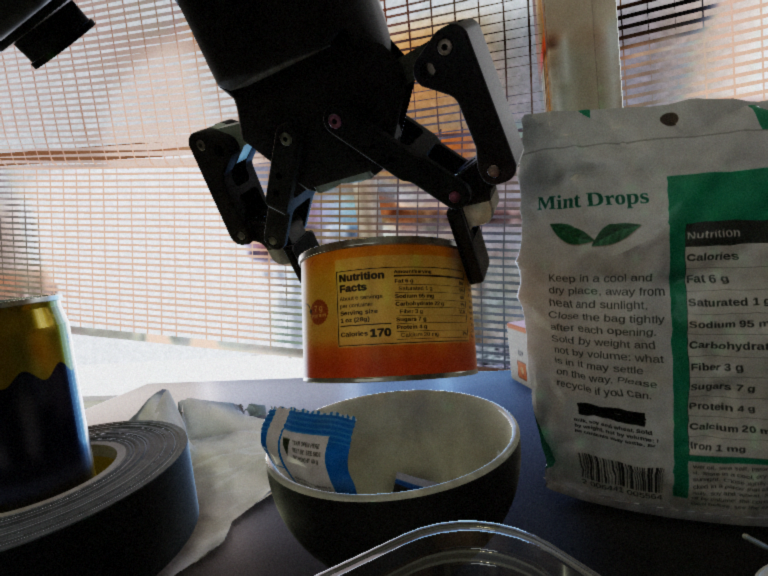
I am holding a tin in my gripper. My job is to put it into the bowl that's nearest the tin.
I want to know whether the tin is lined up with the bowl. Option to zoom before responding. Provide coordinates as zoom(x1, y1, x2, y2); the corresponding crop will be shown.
zoom(120, 116, 580, 576)
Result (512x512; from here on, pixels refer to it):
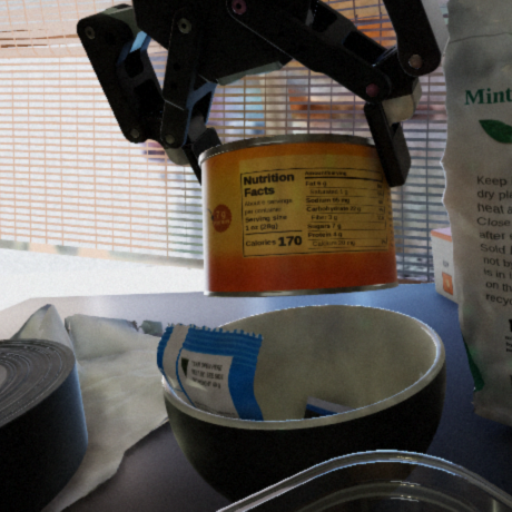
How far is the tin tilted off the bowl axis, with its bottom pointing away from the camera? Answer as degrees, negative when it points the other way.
-13
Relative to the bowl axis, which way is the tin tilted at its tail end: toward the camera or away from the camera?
Away
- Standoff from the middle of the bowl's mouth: 22.3 mm
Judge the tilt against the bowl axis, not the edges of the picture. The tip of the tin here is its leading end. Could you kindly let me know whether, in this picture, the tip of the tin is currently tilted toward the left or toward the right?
The tip is tilted toward the left.
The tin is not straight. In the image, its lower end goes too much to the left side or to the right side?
left
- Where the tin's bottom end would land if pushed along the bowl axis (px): (306, 339)
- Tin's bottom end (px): (301, 290)
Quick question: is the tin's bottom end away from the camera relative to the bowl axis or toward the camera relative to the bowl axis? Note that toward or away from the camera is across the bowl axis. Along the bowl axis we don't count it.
Away
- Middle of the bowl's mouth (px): (302, 349)
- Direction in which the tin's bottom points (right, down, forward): [0.05, 0.99, -0.14]
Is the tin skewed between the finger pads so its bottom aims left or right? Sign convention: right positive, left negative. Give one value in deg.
-1
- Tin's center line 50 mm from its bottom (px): (295, 177)
